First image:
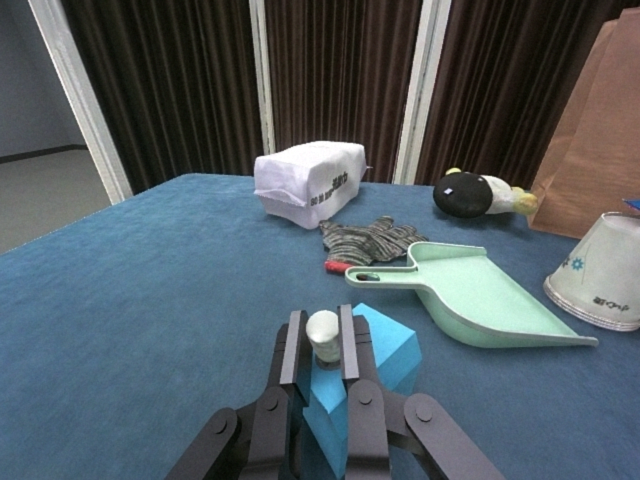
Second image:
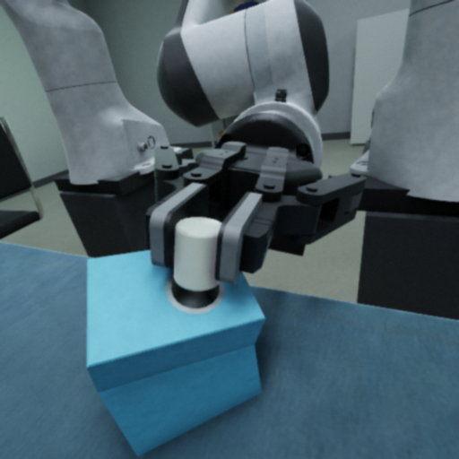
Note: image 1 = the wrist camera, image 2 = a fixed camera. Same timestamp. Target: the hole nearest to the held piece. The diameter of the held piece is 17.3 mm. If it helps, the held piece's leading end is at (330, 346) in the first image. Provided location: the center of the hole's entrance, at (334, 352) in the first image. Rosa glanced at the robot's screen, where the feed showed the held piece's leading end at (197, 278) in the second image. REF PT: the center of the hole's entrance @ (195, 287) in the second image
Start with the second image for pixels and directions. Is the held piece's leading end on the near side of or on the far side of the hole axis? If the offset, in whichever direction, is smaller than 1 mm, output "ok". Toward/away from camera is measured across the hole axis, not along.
ok

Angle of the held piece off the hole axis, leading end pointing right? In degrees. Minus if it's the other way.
2

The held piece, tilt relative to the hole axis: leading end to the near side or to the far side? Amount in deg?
Near side, 19°

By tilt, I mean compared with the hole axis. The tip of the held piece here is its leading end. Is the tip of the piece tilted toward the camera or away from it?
toward
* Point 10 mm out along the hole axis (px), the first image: (328, 339)
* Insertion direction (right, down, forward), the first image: [0.33, 0.88, 0.35]
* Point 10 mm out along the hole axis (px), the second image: (197, 270)
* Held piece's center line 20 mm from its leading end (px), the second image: (201, 229)
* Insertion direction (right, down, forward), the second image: [-0.15, 0.75, 0.65]
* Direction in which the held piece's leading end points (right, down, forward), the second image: [-0.10, 0.92, 0.37]
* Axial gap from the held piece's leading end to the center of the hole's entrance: 5.1 mm
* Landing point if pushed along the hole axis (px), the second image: (196, 287)
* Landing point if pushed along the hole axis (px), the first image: (333, 353)
